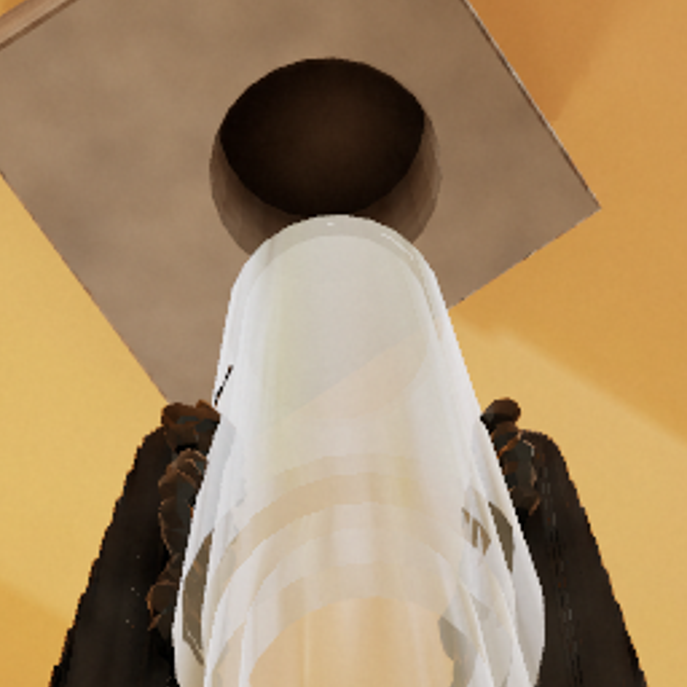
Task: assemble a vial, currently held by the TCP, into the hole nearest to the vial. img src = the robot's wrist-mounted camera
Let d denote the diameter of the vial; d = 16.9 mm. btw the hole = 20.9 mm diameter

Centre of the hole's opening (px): [326, 171]
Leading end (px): [336, 319]
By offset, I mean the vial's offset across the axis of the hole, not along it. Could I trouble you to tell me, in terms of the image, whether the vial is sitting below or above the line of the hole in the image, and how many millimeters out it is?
Below, 6.3 mm
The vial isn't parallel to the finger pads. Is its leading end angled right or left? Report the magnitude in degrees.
0 deg
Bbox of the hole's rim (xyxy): [209, 57, 442, 283]
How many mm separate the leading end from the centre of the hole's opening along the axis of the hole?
Can't tell exactly when looking along the axis: probably 16 to 35 mm. A side view would settle it.
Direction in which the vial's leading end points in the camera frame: [-0.13, -0.07, 0.99]
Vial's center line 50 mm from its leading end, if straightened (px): [359, 592]
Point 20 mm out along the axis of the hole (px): [331, 228]
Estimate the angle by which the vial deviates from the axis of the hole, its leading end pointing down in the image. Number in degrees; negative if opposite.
5
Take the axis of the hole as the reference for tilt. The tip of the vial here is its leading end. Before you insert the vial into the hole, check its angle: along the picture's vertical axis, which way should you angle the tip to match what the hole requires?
Up
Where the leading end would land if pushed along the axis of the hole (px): [329, 238]
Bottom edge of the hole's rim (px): [328, 283]
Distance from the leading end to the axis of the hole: 6.3 mm
